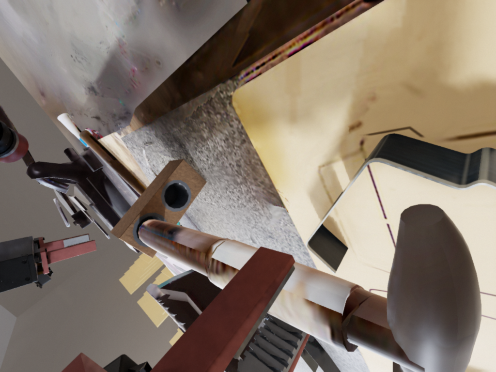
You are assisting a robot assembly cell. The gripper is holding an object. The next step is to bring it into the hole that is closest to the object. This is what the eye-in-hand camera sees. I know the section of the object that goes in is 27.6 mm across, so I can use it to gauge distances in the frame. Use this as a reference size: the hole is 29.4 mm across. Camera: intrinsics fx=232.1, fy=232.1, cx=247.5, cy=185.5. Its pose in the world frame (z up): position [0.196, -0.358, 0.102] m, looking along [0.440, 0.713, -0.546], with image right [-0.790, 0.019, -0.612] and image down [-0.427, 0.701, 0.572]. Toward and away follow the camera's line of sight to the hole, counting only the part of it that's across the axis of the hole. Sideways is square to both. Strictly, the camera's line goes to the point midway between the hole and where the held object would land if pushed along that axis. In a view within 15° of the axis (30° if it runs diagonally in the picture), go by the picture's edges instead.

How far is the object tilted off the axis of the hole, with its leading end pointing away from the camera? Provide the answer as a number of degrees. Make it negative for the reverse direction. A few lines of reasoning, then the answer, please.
Leading end at x=150, y=231
50 mm back along its center line: x=171, y=240
If it were straight, that would be at x=171, y=240
The difference has a component of 0.4 px nearer to the camera
At about 1.02 px/mm, that's 0.4 / 1.02 = 0.4 mm
Its back end leans asin(0.4 / 50) = 0° that way
So: 0

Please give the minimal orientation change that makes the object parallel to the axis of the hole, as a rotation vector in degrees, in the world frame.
[0, 0, -1]

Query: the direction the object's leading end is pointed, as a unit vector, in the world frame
[0.86, 0.51, 0.00]

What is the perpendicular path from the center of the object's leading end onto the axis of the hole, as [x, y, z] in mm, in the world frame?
[0.5, -0.8, -1.3]

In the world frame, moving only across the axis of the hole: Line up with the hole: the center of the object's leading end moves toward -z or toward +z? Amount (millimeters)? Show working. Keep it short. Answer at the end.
Move toward the bottom of the picture ≈ -1.6 mm, along [-0.21, 0.37, 0.91]
Move further from the camera ≈ -0.3 mm, along [-0.45, 0.78, -0.42]
z: -1.6 × 0.91 + -0.3 × -0.42 = -1.3 mm
So: -z, 1.3 mm

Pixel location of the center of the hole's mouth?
x=151, y=229

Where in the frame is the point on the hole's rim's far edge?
x=162, y=235

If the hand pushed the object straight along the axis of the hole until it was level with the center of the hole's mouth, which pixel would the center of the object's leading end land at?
x=150, y=231

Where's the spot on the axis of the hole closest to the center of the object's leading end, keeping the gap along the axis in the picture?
x=151, y=229
